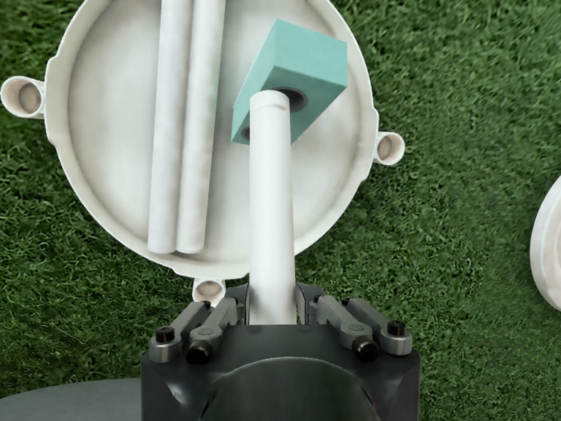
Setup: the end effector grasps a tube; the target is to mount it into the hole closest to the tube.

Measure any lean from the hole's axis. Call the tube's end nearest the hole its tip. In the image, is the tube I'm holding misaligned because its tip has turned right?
No
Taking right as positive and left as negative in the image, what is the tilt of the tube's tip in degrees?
-3°
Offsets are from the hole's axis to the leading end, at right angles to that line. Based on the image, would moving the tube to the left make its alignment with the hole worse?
Yes
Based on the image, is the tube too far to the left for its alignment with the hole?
Yes
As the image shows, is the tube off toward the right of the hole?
No
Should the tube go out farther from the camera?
Yes
